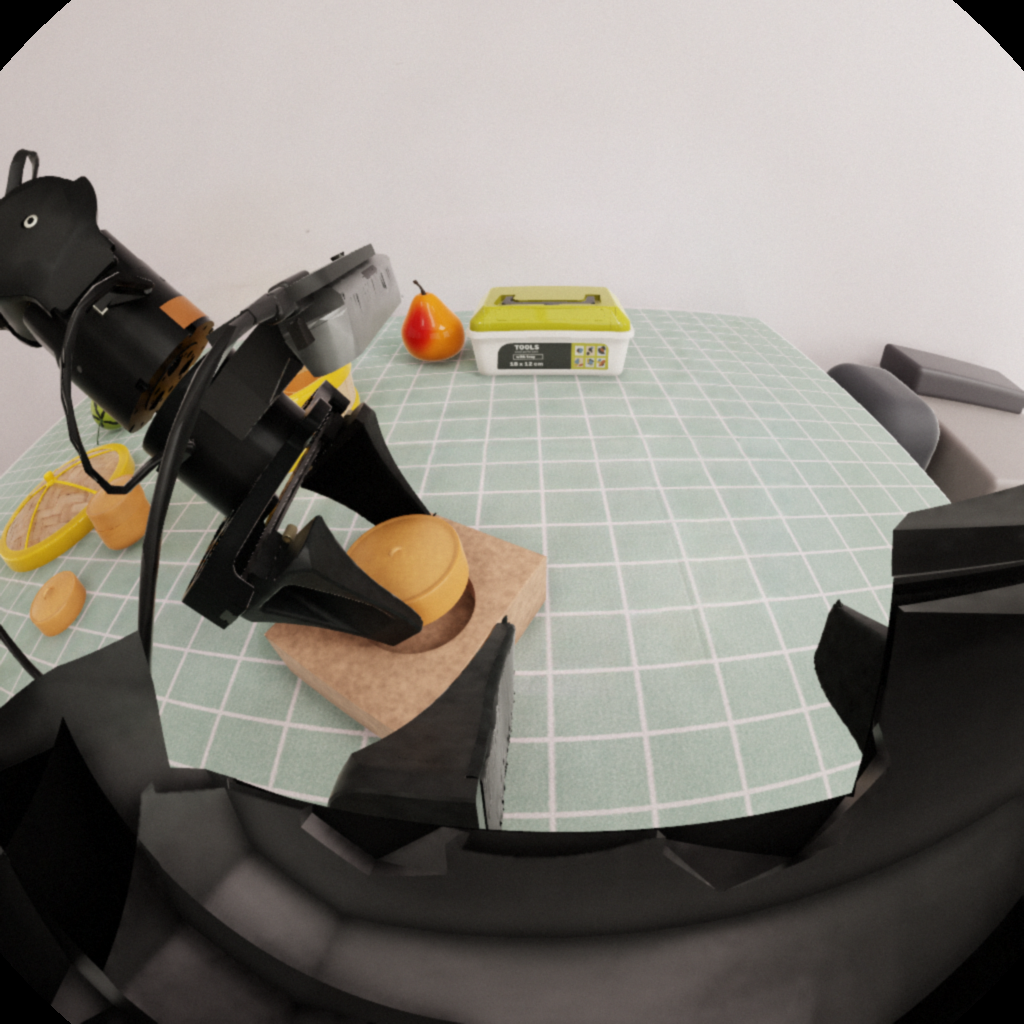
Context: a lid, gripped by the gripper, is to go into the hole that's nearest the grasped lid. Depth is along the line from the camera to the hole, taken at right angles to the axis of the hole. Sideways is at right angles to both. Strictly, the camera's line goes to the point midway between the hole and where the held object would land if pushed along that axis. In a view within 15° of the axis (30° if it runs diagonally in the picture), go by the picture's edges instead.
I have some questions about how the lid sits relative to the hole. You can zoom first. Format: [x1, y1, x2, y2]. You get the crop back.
[320, 510, 520, 710]
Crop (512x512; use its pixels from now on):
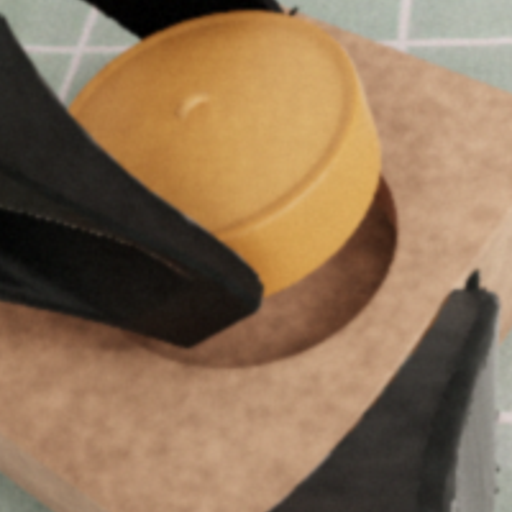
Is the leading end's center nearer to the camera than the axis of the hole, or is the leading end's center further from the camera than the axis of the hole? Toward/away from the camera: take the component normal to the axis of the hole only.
further
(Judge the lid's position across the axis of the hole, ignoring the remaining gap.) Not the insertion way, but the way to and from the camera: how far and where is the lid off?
4.2 mm too far from the camera
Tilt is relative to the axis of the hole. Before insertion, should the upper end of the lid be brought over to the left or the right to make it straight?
right
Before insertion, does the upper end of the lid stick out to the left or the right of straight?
left
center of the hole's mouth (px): (241, 235)
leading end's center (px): (228, 182)
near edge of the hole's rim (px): (282, 359)
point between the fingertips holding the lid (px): (247, 172)
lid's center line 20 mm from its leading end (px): (195, 111)
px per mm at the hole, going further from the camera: 3.8
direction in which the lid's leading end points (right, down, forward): [0.16, 0.75, 0.65]
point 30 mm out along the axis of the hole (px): (210, 133)
